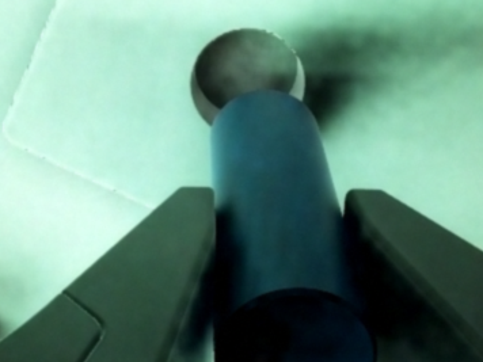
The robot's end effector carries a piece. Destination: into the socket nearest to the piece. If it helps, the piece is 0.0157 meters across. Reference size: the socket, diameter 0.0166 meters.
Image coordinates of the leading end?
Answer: (264, 138)
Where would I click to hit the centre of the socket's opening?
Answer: (247, 84)
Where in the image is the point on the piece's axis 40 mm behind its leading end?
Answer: (288, 303)
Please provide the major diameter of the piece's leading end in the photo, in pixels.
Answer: 110 px
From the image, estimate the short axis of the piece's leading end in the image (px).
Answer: 98 px
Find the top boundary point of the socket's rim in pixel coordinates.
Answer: (248, 28)
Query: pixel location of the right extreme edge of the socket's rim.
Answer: (304, 84)
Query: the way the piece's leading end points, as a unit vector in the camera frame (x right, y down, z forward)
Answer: [0.01, -0.41, 0.91]
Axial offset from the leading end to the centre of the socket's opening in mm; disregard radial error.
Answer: Unclear when looking along the axis: roughly 0 to 15 mm. A side view would settle it.
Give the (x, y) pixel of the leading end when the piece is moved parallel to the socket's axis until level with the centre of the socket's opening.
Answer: (262, 125)
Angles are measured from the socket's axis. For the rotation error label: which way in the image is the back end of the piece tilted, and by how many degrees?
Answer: Right, 2°
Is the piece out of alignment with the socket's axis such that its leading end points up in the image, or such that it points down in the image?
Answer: Up
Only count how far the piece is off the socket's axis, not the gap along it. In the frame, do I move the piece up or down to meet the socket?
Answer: up
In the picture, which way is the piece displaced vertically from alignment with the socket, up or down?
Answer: Down
